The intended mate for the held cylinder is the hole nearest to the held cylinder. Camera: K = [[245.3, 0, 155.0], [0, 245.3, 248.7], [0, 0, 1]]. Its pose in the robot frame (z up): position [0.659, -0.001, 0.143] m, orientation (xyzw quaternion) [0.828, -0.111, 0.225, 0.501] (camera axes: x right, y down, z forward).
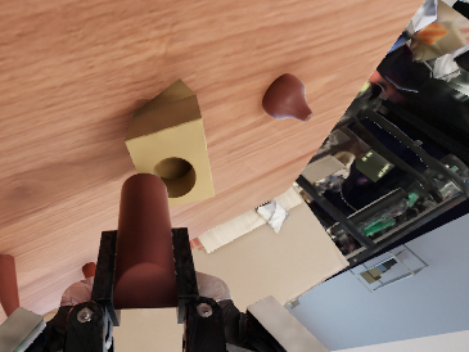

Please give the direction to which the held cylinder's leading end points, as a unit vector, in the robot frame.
[0.44, -0.25, -0.86]
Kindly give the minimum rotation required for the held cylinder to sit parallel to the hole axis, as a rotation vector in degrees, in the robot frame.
[-1, -5, 1]
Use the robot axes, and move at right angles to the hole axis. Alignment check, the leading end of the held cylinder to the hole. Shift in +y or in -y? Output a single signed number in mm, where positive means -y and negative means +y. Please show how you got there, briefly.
Move right ≈ 16.8 mm, along [0.85, 0.01, 0.53]
Move away from the camera ≈ -2.9 mm, along [-0.13, -0.97, 0.23]
y: 16.8 × 0.01 + -2.9 × -0.97 = 3.0 mm
=> -3.0
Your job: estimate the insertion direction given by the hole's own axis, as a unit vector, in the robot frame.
[0.52, -0.26, -0.82]
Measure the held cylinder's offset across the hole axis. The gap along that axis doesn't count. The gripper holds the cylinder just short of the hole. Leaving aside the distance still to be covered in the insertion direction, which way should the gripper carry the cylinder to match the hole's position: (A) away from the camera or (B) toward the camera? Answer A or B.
B
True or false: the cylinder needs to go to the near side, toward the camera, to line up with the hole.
True
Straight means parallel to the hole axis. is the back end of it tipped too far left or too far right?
right
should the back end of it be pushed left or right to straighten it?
left
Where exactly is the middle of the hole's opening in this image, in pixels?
(173, 178)
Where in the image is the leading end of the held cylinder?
(144, 193)
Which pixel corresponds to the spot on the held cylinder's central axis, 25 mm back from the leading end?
(144, 221)
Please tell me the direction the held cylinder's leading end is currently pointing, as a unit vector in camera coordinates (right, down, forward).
[-0.04, -0.73, 0.68]
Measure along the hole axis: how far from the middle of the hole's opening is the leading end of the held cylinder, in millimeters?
13.1 mm
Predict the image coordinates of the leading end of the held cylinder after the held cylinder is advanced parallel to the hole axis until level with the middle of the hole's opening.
(145, 181)
